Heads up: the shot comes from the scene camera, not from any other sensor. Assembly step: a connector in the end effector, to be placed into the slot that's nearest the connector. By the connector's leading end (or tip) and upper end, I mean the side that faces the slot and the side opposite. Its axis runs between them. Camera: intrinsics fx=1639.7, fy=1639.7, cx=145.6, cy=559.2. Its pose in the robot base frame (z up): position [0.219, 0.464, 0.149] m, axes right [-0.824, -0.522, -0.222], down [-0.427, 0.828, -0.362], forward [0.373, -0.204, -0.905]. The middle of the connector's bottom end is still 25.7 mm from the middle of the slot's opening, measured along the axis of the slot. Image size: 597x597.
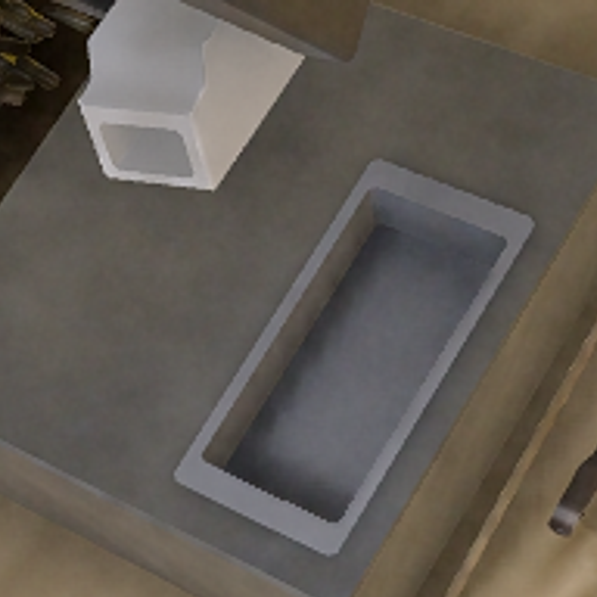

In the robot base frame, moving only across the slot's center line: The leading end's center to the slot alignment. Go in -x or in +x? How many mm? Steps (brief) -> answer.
Move right ≈ 4.0 mm, along [-0.74, -0.67, 0.00]
Move away from the camera ≈ -11.8 mm, along [0.67, -0.74, 0.00]
x: 4.0 × -0.74 + -11.8 × 0.67 = -10.9 mm
Final answer: -x, 10.9 mm
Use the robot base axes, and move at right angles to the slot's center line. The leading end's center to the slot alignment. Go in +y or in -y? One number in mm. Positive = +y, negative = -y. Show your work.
Move right ≈ 4.0 mm, along [-0.74, -0.67, 0.00]
Move away from the camera ≈ -11.8 mm, along [0.67, -0.74, 0.00]
y: 4.0 × -0.67 + -11.8 × -0.74 = 6.1 mm
Final answer: 6.1
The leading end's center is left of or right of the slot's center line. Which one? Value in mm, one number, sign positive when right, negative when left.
-4.0
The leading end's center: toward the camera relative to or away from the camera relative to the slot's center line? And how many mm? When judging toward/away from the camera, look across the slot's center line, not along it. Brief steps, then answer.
Leading end at (236, 75), slot at (354, 348)
Gap along the axis ≈ 25.7 mm
Pushed straight in, it lands at (284, 251)
Its miss has a component of 112.3 px away from the camera
Scale that way ≈ 9.52 px/mm
Offset = 112.3 / 9.52 = 11.8 mm
Final answer: away, 11.8 mm
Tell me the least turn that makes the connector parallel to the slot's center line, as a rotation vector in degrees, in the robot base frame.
[-13, -12, 0]
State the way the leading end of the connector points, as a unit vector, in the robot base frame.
[-0.21, 0.22, -0.95]
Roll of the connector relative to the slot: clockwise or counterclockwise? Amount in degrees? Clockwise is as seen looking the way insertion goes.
counterclockwise, 8 degrees
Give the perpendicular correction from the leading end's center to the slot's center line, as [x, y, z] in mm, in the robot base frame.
[-10.9, 6.1, 0.0]
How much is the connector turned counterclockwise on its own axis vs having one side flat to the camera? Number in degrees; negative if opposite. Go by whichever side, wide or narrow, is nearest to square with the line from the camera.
-35
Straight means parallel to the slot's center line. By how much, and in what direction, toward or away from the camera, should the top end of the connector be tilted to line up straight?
18° toward the camera
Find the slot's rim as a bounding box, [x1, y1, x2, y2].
[198, 184, 510, 526]
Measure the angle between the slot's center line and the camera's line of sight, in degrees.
29 degrees
